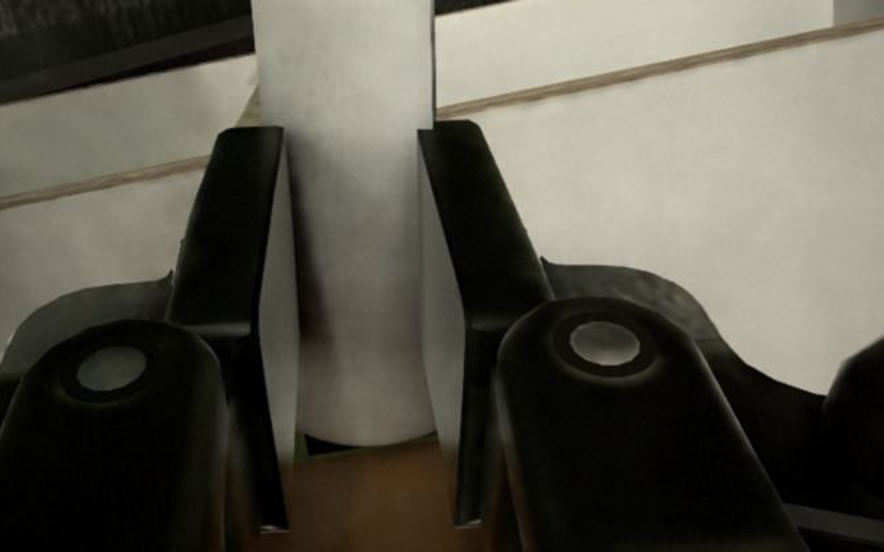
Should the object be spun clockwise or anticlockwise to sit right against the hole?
anticlockwise
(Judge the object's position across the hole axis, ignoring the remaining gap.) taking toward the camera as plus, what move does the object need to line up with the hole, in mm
-7.2 mm
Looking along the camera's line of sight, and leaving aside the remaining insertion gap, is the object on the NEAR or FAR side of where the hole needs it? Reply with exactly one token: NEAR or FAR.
NEAR
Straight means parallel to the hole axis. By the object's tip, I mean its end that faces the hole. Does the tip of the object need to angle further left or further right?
Further right
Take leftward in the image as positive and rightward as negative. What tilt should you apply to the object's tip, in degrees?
-7°
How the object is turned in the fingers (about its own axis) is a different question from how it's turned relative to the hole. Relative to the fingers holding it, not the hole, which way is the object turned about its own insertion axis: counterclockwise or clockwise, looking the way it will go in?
Clockwise
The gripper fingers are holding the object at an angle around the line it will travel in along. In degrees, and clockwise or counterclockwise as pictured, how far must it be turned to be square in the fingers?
9 degrees, counterclockwise
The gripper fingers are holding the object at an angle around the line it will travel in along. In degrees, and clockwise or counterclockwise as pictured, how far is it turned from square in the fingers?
9 degrees, clockwise
